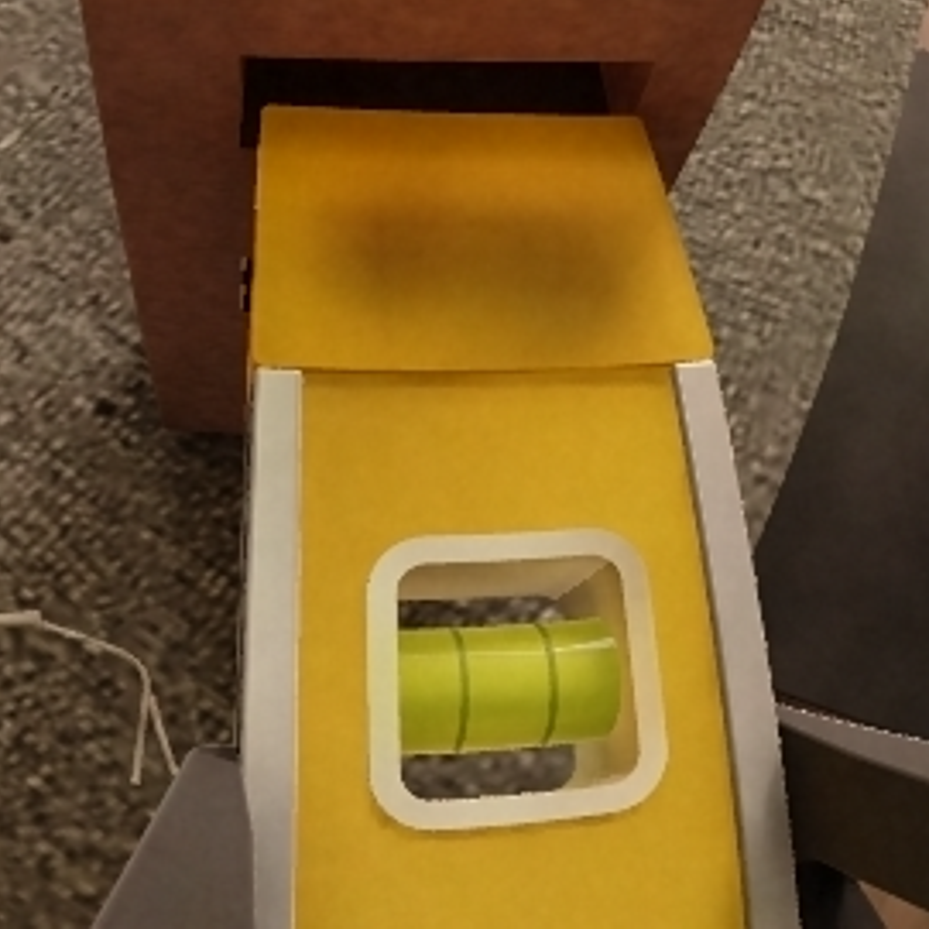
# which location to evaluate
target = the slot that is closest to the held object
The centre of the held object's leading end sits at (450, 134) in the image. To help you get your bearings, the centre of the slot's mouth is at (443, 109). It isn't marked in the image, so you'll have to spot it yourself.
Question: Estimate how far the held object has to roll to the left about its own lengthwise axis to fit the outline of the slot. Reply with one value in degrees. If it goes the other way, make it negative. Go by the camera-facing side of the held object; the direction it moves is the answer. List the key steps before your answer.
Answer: Across its leading end, its midline runs from (260, 125) to (629, 136)
Matched to the slot, that would run from (260, 130) to (631, 132)
So it's rolled about 2° to the right
=> 2

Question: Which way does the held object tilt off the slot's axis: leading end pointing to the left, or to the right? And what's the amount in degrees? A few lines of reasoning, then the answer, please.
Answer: Leading end at (450, 134)
50 mm back along its center line: (489, 624)
If it were straight, that would be at (488, 624)
The difference has a component of 0.2 px to the right
At about 12.74 px/mm, that's 0.2 / 12.74 = 0.0 mm
Its rear end leans asin(0.0 / 50) = 0° that way
=> 0°

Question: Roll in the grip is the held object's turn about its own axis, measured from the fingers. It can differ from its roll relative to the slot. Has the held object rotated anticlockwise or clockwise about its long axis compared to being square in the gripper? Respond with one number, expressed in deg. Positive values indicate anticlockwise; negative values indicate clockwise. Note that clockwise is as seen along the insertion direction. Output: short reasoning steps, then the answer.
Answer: Across its leading end, its midline runs from (260, 125) to (629, 136)
Square in the fingers, that would run from (260, 121) to (626, 140)
So it's rolled about 2° anticlockwise
=> 2

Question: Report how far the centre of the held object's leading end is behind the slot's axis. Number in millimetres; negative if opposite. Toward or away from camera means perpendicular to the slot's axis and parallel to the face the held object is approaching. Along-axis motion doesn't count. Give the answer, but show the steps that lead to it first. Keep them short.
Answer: Leading end at (450, 134), slot at (443, 109)
Gap along the axis ≈ 1.4 mm
Pushed straight in, it lands at (449, 123)
Its miss has a component of 14.3 px away from the viewer
Scale that way ≈ 5.66 px/mm
Offset = 14.3 / 5.66 = 2.5 mm
=> 2.5

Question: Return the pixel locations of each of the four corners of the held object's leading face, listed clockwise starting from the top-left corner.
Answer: (262, 101), (640, 113), (617, 158), (258, 148)

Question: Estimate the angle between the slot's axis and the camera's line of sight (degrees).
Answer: 54°
